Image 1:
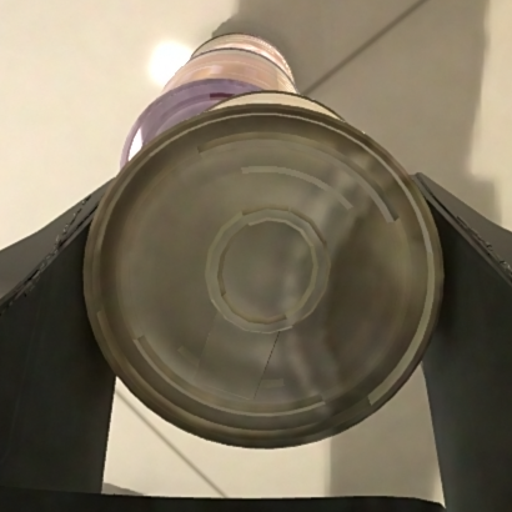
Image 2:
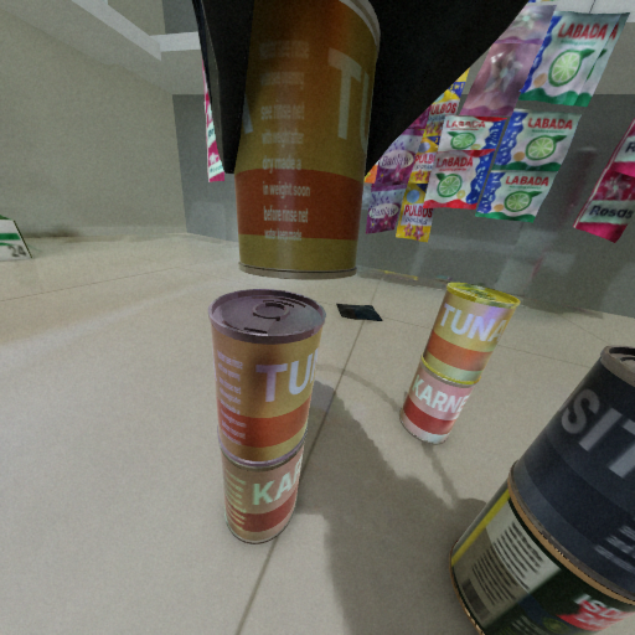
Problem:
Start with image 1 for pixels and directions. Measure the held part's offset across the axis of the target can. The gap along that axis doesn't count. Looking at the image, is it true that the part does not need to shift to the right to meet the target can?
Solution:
Yes

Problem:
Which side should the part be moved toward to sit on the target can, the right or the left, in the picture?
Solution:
left

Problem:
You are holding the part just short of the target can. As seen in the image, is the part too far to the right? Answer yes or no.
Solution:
Yes

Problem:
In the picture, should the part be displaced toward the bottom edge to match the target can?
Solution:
No

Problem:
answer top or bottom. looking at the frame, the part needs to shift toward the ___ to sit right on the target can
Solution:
top

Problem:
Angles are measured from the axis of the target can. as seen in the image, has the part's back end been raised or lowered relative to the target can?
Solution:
it's been raised.
